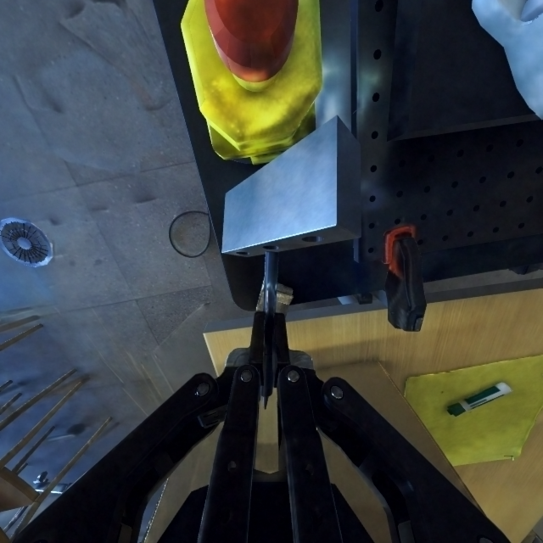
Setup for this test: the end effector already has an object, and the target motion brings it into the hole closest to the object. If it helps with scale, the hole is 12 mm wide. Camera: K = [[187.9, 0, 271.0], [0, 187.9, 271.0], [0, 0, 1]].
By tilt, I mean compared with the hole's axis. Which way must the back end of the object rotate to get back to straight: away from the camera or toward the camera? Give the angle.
Toward the camera, 13.6°
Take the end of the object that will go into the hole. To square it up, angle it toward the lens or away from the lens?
Away from the lens
